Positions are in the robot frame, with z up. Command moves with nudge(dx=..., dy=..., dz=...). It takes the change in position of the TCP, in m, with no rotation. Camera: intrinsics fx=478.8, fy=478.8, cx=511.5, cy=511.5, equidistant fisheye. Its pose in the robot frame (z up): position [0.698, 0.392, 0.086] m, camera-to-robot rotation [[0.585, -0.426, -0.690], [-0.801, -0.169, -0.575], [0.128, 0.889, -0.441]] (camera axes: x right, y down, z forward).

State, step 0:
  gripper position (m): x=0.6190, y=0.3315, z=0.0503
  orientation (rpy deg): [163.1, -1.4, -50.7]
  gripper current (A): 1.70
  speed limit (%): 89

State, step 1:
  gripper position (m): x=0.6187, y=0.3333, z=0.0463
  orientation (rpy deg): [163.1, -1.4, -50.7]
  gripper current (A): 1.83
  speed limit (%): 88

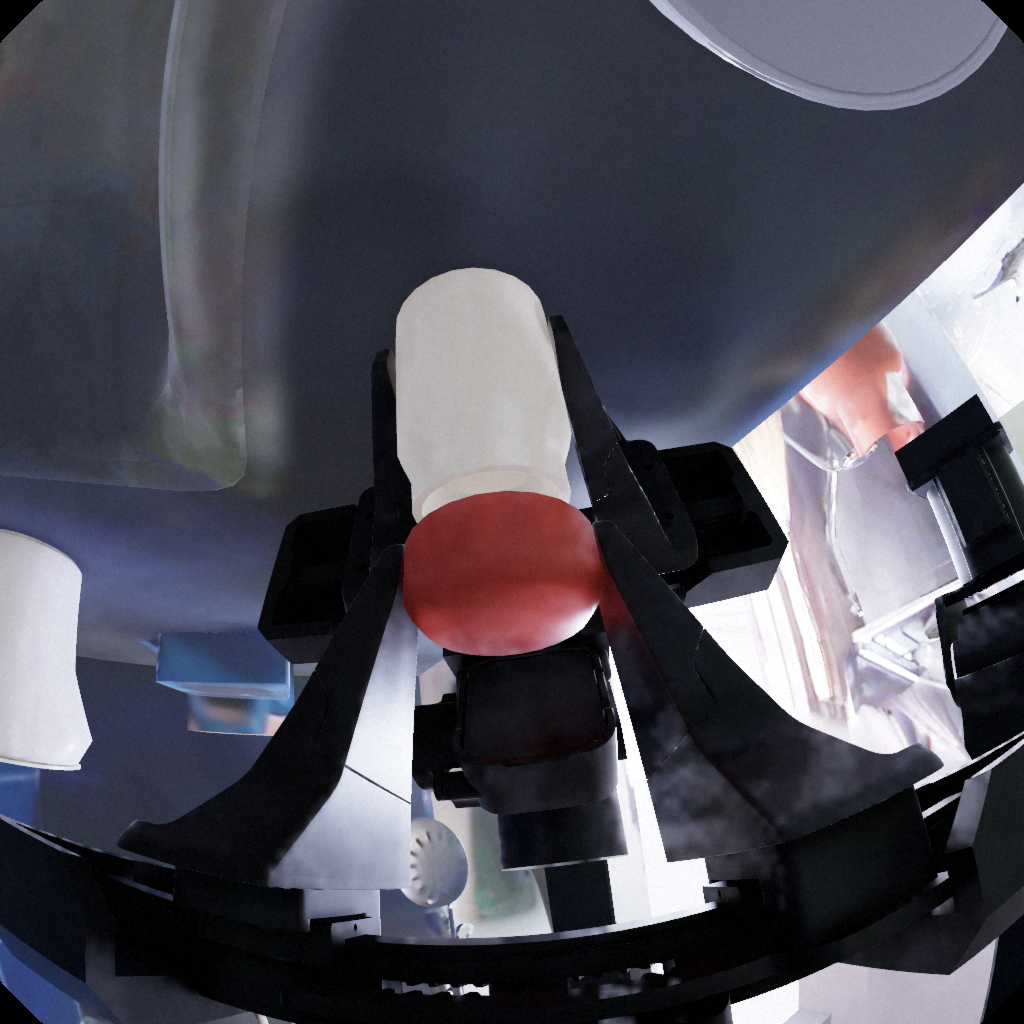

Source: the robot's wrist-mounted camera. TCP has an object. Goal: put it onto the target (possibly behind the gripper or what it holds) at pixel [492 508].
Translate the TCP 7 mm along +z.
nudge(dx=0.0000, dy=0.0000, dz=0.0070)
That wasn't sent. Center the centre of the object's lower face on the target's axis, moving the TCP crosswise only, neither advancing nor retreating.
nudge(dx=0.0050, dy=0.0044, dz=0.0000)
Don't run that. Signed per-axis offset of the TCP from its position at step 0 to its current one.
x=-0.0003, y=0.0018, z=-0.0040
